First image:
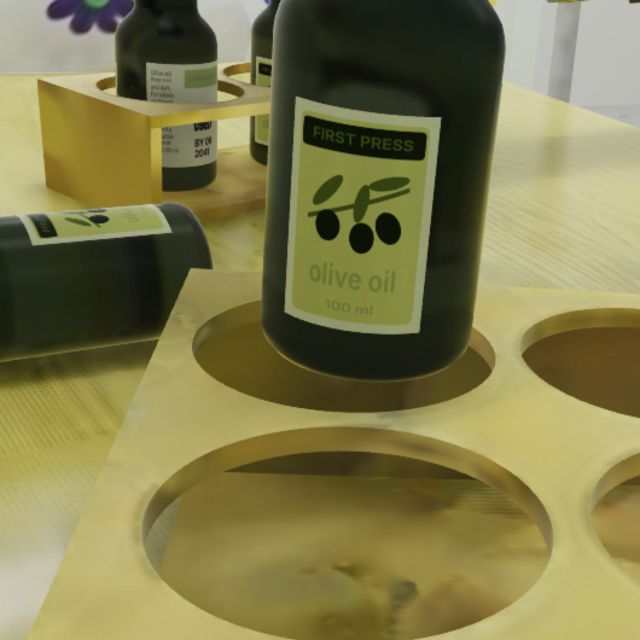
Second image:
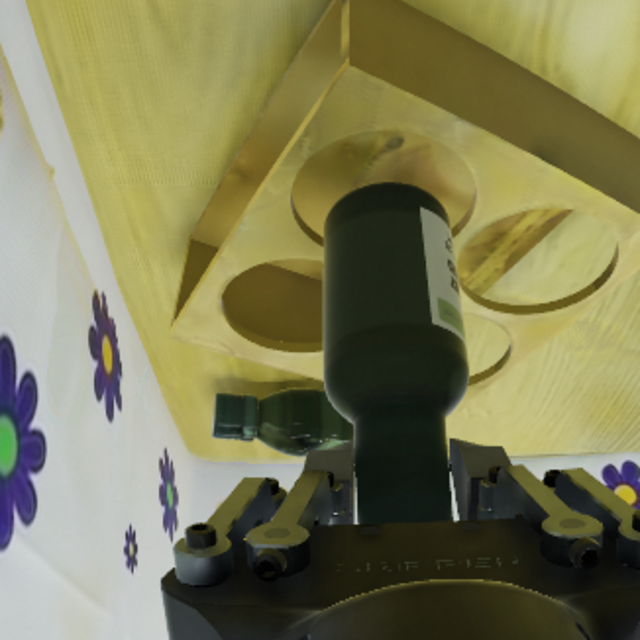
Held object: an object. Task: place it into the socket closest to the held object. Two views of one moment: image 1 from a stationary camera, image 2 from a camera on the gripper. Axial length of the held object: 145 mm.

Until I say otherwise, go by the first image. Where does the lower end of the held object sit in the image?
(365, 345)

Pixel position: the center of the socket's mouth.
(347, 346)

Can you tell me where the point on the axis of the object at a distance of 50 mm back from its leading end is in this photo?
(383, 127)

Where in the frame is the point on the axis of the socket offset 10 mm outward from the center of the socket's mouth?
(349, 305)

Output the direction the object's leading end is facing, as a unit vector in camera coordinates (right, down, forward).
[-0.13, 0.91, 0.39]

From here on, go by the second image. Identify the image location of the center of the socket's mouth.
(384, 201)

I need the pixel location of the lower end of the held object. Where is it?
(386, 219)

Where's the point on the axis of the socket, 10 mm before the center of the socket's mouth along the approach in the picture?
(384, 221)

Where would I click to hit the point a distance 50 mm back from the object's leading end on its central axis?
(393, 330)

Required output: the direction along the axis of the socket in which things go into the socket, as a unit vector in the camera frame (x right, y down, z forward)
[-0.03, -0.84, 0.55]

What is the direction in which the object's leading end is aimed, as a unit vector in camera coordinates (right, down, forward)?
[-0.04, -0.85, 0.53]

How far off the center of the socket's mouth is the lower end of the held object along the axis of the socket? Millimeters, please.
2.8 mm

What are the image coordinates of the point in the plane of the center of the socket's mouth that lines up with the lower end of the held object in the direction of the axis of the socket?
(385, 214)

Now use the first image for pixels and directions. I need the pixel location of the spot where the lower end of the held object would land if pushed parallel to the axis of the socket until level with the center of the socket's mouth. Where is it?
(365, 356)

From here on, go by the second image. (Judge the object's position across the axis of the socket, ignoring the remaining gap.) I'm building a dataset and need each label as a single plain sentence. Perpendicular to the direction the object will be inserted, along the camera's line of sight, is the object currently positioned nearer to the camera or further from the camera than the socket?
It is positioned further from the camera.

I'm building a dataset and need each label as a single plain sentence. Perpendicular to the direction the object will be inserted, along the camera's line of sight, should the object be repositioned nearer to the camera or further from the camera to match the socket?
It should be repositioned nearer to the camera.

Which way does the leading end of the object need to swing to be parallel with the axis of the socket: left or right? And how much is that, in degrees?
Right, 1°

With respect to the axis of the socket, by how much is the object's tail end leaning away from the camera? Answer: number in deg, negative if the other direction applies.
1
